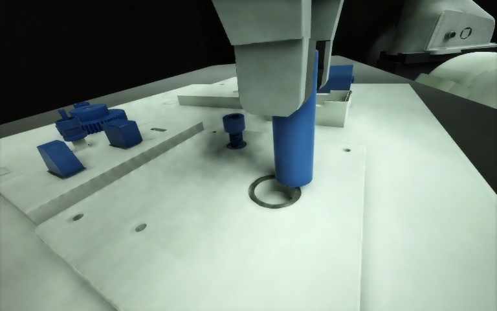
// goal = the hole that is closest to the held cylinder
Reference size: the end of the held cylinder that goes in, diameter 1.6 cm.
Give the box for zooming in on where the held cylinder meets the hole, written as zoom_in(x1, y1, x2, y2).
zoom_in(220, 90, 380, 250)
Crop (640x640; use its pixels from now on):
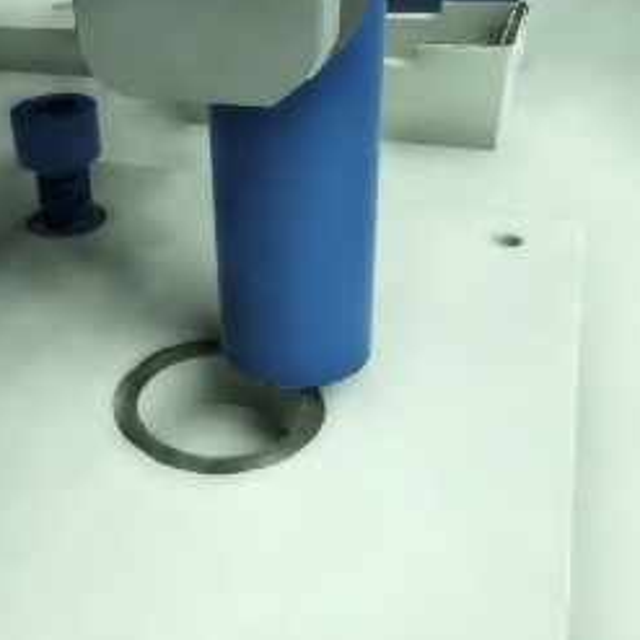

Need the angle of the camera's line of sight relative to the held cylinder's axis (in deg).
56

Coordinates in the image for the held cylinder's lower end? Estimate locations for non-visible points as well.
(294, 348)

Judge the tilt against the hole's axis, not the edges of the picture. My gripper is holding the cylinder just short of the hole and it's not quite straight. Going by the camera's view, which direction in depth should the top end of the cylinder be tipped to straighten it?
Toward the camera

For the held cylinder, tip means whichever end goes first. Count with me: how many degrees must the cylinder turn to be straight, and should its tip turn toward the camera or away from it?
2 degrees, away from the camera.

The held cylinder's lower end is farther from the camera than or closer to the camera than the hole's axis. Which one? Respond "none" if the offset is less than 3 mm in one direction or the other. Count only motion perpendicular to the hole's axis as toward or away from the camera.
Farther

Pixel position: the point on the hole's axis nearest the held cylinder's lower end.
(218, 389)

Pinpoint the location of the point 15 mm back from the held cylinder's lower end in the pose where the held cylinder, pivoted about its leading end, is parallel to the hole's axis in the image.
(298, 227)

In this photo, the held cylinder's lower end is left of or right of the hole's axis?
Right

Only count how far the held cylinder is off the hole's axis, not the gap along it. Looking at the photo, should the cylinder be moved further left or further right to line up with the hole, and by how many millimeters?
Further left, 8.1 mm

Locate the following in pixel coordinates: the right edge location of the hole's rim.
(303, 401)

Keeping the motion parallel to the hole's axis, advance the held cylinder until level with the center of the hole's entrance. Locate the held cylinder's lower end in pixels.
(294, 356)

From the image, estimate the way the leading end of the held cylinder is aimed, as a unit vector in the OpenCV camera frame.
[0.11, 0.89, 0.45]

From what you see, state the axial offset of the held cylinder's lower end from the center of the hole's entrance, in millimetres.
1.2

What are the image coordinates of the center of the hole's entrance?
(218, 398)
